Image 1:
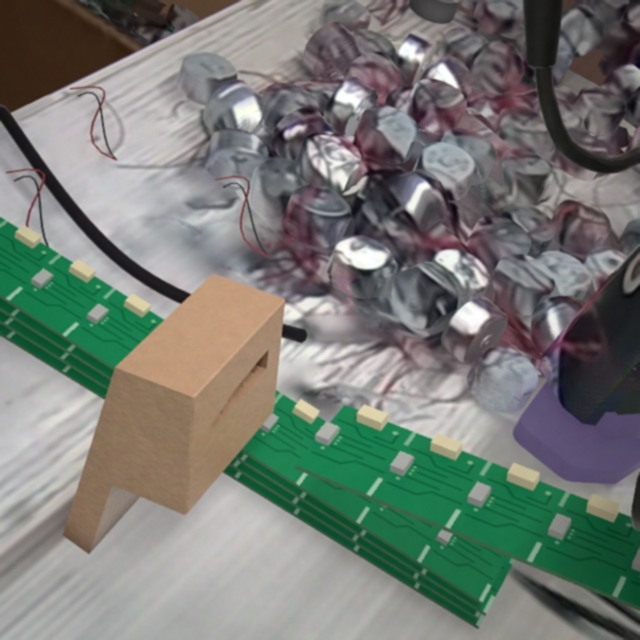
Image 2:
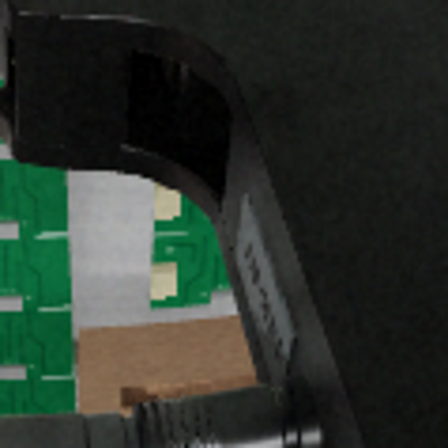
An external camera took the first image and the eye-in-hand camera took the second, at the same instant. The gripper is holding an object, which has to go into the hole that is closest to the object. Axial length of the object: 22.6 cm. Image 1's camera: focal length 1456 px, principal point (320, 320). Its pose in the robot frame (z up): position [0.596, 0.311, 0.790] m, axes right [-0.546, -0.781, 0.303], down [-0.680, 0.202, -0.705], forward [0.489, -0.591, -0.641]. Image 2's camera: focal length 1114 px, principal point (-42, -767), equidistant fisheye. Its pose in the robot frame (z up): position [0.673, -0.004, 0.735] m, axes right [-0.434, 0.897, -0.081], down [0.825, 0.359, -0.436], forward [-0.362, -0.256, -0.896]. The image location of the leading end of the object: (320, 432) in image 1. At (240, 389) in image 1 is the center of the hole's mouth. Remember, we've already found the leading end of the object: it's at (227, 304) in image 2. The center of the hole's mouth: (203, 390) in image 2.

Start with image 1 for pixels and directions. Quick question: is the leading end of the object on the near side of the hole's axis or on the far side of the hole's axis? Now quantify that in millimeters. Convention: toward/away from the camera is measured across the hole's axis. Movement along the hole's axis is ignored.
2.5 mm to the near side

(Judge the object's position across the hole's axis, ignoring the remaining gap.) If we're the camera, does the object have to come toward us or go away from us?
away from us

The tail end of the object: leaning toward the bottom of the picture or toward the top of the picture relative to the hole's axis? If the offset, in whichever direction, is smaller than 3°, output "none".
none

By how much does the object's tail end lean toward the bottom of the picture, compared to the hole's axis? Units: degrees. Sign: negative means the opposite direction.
1

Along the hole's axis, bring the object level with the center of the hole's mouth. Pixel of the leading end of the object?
(233, 399)

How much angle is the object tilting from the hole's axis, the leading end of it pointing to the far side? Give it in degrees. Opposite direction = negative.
2

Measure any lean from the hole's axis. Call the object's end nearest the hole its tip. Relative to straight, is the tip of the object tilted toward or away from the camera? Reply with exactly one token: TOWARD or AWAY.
AWAY

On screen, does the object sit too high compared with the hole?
No

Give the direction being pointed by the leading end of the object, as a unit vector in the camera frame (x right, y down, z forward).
[-0.89, -0.32, 0.33]

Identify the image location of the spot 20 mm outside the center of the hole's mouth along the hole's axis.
(303, 413)

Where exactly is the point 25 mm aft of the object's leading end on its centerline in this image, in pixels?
(402, 465)

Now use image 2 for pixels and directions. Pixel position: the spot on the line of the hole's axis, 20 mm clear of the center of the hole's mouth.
(206, 331)

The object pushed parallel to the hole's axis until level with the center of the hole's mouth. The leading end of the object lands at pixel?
(223, 385)

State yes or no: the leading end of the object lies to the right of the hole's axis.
Yes

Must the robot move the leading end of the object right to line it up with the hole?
No
